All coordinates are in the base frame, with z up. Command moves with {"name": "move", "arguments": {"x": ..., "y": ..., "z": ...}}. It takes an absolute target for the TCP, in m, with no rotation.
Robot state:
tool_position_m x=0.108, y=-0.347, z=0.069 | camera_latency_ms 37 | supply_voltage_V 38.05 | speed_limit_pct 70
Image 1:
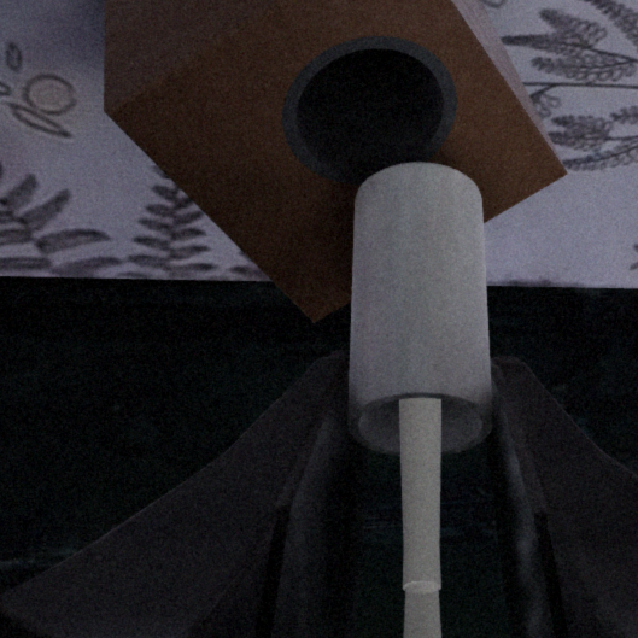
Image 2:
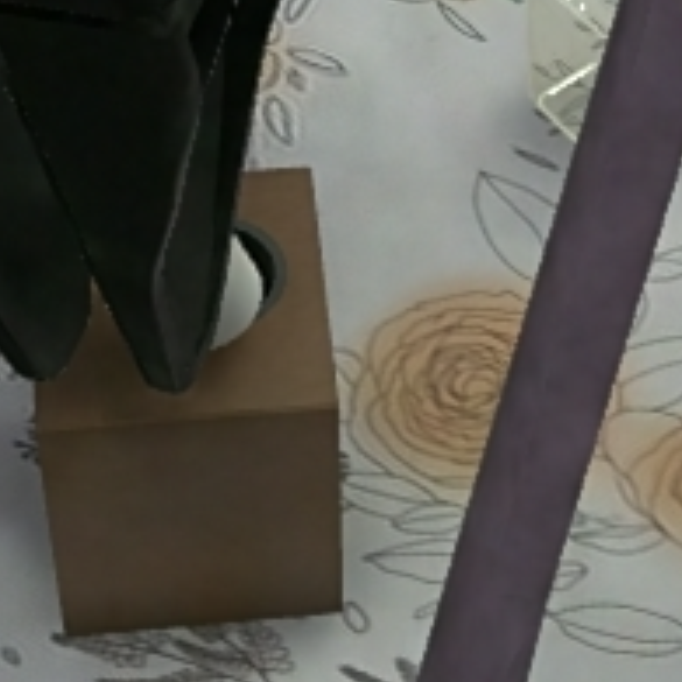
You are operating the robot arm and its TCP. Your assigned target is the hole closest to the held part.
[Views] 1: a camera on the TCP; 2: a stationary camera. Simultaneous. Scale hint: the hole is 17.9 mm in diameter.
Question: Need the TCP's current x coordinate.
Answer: 0.108
